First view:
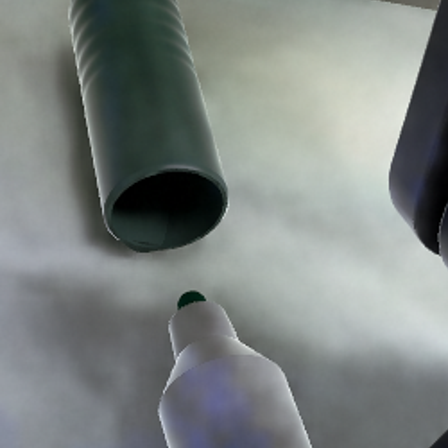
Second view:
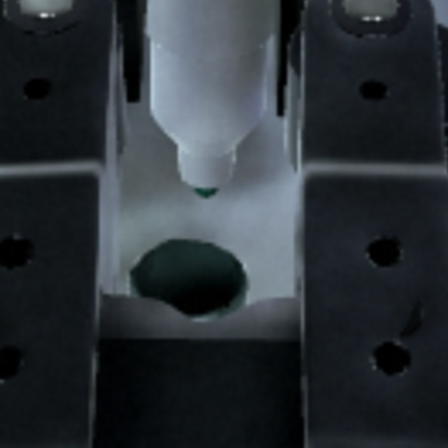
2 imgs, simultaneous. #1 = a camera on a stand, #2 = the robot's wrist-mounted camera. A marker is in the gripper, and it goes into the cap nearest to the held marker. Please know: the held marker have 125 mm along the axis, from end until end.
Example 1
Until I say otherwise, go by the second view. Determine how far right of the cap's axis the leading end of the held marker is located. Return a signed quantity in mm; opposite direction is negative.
2.2
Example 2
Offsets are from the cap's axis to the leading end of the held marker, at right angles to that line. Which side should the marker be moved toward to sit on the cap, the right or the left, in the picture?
left
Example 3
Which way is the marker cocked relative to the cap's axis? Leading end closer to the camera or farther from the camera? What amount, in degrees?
6 deg farther
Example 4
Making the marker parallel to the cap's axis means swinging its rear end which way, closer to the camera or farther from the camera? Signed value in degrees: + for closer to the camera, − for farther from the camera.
-6
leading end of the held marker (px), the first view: [189, 295]
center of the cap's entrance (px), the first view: [167, 211]
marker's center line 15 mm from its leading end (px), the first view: [220, 390]
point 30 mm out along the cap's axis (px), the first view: [209, 400]
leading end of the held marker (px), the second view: [205, 193]
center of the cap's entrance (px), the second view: [188, 278]
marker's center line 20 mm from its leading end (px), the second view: [208, 79]
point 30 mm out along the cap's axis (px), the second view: [190, 102]
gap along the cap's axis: 16.8 mm
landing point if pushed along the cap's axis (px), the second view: [204, 290]
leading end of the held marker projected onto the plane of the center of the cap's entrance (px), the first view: [166, 194]
